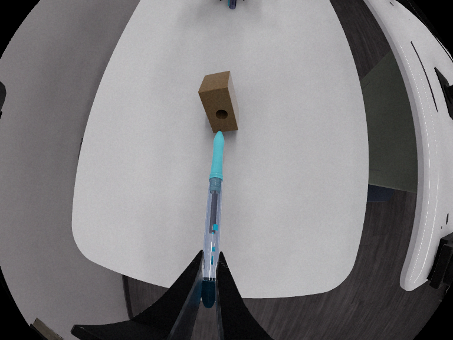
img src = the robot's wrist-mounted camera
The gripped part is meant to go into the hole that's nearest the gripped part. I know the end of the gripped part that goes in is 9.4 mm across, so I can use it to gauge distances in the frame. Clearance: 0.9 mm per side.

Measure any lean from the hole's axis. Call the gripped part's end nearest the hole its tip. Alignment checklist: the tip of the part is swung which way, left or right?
left
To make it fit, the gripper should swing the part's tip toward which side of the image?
Right
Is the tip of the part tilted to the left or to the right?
The tip is tilted to the left.
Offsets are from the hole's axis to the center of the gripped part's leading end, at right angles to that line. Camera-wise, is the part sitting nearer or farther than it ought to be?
farther
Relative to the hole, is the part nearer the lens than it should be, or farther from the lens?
Farther
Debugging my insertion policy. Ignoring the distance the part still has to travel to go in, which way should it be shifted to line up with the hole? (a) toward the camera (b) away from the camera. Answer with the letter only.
a
